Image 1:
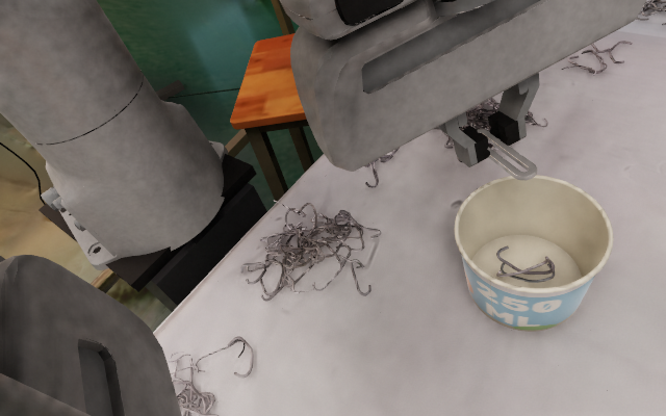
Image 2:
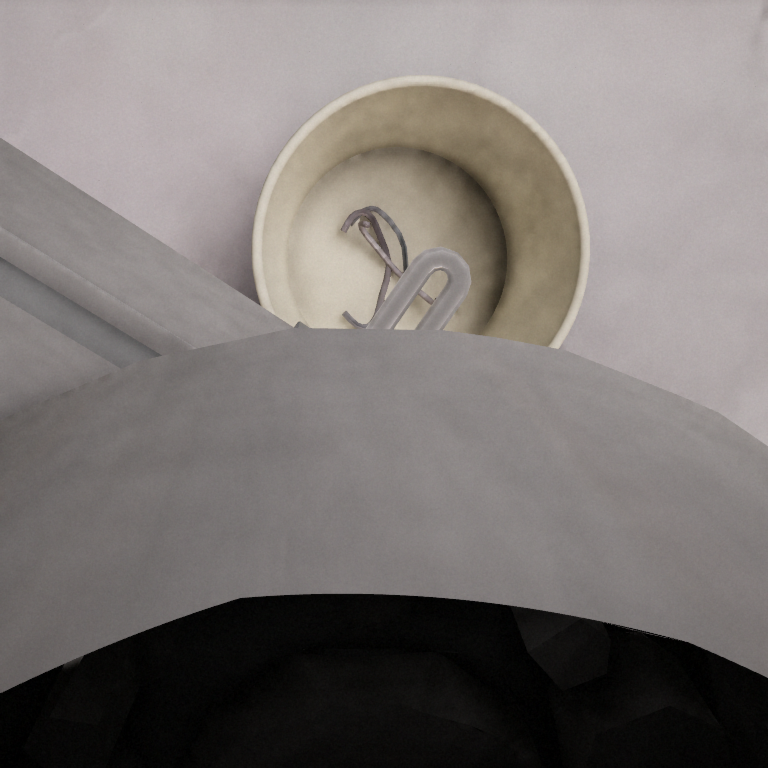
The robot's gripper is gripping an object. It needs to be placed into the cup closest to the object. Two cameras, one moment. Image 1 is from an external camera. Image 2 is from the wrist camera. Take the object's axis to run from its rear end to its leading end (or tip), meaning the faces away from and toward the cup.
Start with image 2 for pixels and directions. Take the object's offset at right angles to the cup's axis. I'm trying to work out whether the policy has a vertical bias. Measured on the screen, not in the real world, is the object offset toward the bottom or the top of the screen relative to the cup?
Bottom
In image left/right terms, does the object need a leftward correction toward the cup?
No
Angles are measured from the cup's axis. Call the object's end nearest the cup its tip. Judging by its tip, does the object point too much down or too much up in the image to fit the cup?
up
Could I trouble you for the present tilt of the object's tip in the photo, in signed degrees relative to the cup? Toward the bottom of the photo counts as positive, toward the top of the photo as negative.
-8°
